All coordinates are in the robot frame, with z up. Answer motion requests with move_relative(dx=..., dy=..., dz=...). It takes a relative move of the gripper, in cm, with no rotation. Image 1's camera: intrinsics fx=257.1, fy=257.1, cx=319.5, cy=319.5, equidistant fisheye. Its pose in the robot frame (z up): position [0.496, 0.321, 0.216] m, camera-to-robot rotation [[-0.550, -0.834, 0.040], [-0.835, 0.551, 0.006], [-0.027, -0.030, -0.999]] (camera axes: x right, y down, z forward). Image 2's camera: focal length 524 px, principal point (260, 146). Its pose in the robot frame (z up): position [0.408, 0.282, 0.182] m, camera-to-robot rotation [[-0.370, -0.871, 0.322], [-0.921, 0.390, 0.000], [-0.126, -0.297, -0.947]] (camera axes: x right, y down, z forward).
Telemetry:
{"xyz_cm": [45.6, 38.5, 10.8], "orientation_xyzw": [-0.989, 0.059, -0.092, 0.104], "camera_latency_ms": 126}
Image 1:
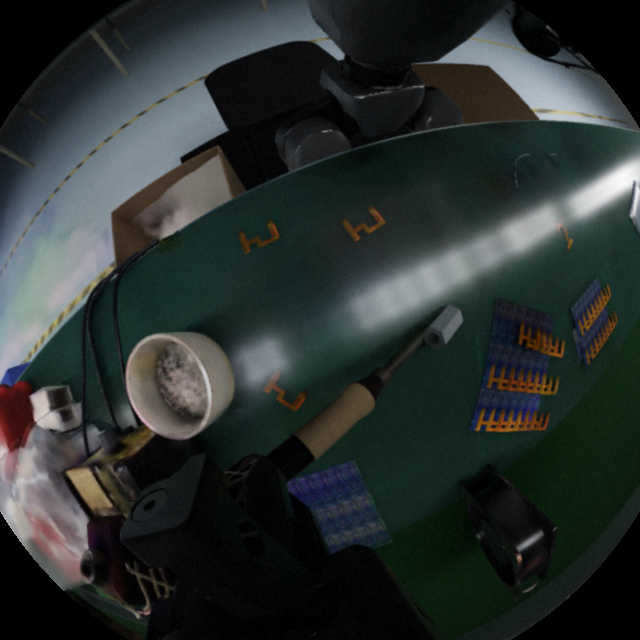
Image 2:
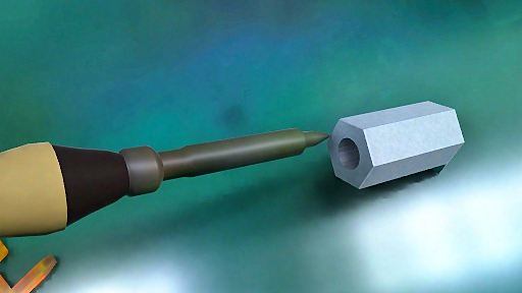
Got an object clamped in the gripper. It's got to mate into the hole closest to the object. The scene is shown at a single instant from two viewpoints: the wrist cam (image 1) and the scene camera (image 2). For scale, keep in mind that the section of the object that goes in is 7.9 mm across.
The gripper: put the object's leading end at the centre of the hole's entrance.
move_relative(dx=-0.8, dy=-0.3, dz=0.2)

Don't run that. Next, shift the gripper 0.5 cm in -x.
move_relative(dx=-0.5, dy=0.0, dz=0.0)

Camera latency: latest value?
126 ms
